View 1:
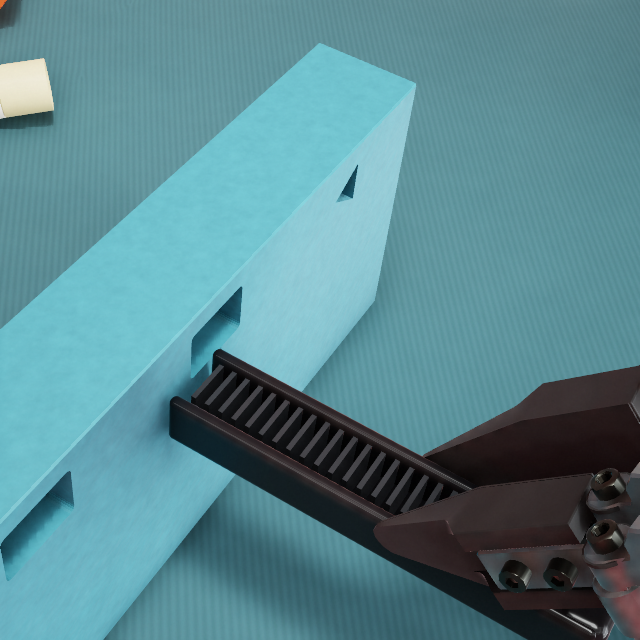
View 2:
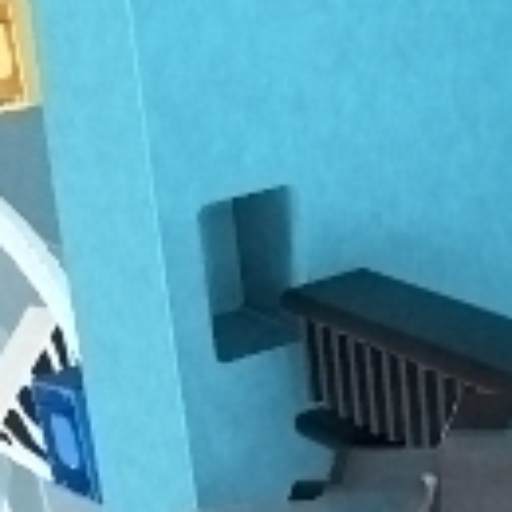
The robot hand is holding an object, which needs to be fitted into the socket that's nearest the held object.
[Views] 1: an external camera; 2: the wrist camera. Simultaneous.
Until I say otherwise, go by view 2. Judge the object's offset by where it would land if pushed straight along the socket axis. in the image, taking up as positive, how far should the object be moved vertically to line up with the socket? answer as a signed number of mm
+5.6 mm
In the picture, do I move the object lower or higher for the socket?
Move it higher in the picture.
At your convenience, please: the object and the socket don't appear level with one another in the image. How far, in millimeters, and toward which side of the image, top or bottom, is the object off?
Toward the bottom, 5.6 mm
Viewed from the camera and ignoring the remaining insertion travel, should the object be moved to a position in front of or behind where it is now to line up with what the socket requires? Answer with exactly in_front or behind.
in_front
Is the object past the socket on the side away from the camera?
Yes
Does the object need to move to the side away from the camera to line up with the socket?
No
